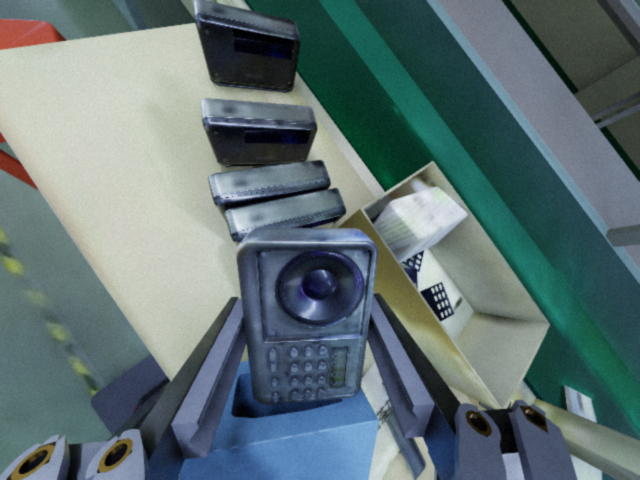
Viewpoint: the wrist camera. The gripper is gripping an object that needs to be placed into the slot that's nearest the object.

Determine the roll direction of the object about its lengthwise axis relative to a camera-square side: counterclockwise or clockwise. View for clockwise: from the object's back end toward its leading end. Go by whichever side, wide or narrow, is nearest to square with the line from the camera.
Counterclockwise
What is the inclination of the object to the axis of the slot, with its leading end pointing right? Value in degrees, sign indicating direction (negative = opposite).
6
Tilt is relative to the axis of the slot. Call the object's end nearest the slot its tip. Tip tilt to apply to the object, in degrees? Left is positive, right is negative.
+6°
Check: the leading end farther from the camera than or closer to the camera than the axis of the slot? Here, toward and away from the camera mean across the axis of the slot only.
Farther
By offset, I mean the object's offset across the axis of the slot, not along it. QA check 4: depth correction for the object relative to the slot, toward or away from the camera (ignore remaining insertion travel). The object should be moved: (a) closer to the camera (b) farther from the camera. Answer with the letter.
a
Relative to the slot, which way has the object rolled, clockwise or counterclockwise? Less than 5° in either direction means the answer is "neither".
Clockwise
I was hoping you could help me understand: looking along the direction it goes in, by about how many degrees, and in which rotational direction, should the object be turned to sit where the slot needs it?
9° counterclockwise
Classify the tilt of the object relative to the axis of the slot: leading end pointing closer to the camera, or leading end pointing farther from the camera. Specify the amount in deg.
Farther, 12°
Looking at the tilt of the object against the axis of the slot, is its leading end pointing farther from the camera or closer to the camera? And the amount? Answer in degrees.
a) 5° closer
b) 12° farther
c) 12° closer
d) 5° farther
b
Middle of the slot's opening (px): x=289, y=388
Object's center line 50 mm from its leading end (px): x=307, y=324
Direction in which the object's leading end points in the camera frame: [-0.03, 0.95, 0.30]
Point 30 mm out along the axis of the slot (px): x=294, y=349
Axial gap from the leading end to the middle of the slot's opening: 6 mm
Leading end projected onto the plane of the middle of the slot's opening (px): x=306, y=389
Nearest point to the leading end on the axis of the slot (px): x=290, y=381
